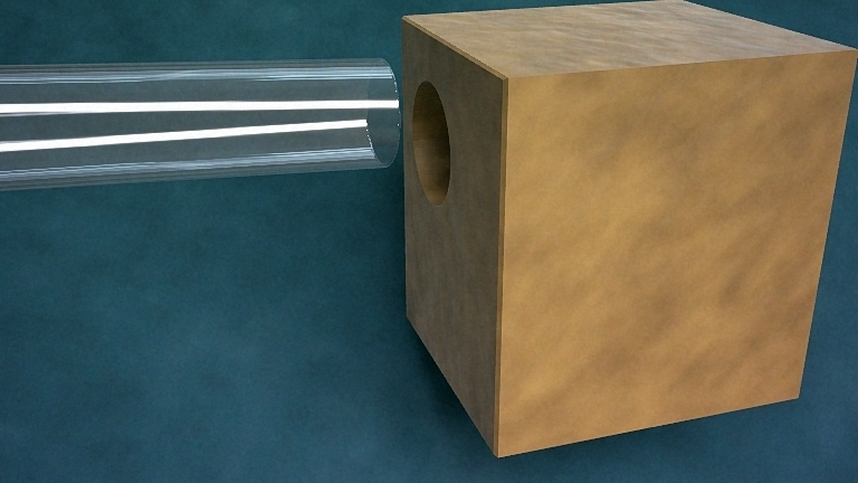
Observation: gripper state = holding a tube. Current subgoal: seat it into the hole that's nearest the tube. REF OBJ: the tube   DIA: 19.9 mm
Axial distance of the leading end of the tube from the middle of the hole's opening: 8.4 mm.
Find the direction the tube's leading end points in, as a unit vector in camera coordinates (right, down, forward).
[0.93, -0.09, 0.35]
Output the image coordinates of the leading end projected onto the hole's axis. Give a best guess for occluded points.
(386, 148)
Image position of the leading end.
(383, 113)
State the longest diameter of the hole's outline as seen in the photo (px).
126 px
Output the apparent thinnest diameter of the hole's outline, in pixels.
36 px
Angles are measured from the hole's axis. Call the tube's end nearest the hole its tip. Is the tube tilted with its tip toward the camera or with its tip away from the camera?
It's tilted 4.4° with its tip away from the camera.
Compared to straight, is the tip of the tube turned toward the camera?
No
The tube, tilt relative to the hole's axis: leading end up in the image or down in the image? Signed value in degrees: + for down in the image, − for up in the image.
2.5
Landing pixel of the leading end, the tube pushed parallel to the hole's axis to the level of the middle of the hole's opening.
(427, 109)
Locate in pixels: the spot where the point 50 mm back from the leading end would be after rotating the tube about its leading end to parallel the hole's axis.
(96, 138)
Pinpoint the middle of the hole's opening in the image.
(430, 144)
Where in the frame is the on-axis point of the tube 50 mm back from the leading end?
(94, 124)
